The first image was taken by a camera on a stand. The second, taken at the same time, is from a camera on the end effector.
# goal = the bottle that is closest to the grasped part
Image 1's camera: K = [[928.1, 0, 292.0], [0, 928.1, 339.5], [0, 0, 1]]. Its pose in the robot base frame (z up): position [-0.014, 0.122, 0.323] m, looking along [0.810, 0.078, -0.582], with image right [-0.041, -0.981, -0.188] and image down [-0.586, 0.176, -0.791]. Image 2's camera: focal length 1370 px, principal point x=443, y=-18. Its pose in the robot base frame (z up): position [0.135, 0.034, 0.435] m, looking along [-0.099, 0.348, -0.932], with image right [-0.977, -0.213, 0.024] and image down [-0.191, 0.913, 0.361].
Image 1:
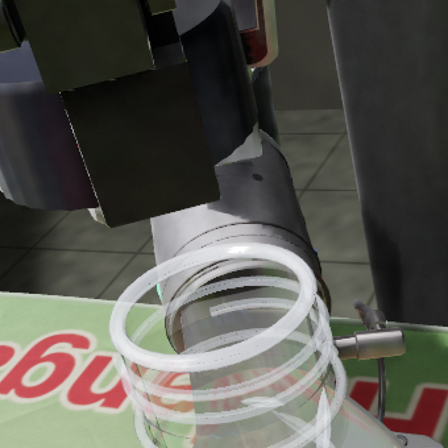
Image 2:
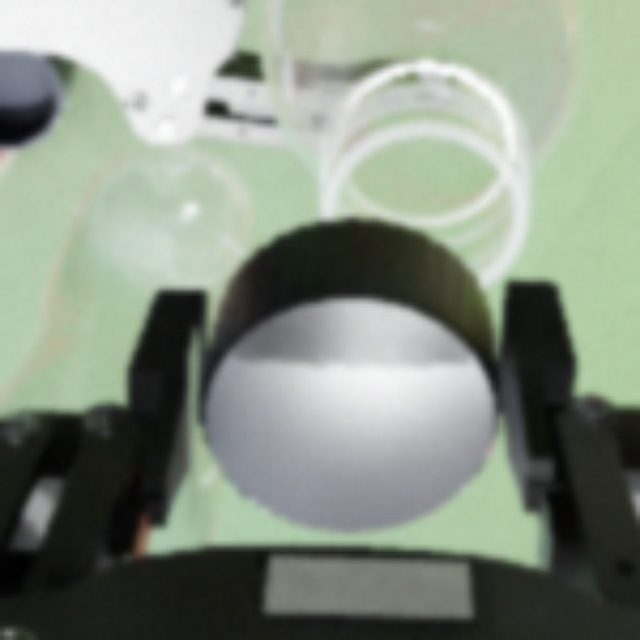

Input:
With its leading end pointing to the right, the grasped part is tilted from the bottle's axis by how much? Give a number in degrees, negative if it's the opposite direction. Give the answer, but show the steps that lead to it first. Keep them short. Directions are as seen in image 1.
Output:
Leading end at x=127, y=141
10 mm back along its center line: x=106, y=78
If it were straight, that would be at x=107, y=78
The difference has a component of 0.9 px to the left
At about 6.97 px/mm, that's 0.9 / 6.97 = 0.1 mm
Its rear end leans asin(0.1 / 10) = 1° that way, so its leading end points to the right
Final answer: 1

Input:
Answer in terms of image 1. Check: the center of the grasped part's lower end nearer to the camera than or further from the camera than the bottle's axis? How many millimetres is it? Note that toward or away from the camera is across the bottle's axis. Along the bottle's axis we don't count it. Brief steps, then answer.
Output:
Image 1: leading end at x=127, y=141, bottle at x=210, y=296
Image 2: leading end at x=354, y=337, bottle at x=425, y=219
Let g be the gap along the axis, d the offset away from image 1's camera, and s the offset to the right in image 1
s ≈ -5.2 mm
In image 1 it looks 25.7 mm out along the axis: 0.85 g + 0.53 d + 0.01 s = 25.7
In image 2 it looks -10.5 mm across the axis (right is positive): -1.0 d + 0.02 s = -10.5
Solving: g = 23.8 mm, d = 10.4 mm
Final answer: further, 10.4 mm
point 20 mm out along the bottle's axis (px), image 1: x=177, y=182
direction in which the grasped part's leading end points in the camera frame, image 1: [0.20, 0.78, 0.59]
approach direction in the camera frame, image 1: [0.19, 0.79, 0.58]
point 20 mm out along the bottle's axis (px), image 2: x=426, y=291
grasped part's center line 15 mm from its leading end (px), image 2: x=351, y=406
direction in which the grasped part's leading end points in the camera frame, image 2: [-0.03, -0.37, 0.93]
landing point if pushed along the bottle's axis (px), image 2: x=360, y=248
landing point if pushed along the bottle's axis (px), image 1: x=169, y=273

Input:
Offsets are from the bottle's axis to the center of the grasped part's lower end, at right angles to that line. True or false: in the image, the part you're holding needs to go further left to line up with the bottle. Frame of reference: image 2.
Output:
False

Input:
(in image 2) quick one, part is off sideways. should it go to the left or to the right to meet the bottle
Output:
to the right

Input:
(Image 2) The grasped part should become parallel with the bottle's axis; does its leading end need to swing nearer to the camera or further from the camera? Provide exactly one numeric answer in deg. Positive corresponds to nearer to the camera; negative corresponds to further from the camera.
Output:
-1

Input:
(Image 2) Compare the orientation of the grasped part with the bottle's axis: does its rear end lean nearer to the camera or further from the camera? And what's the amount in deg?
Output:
further, 1°
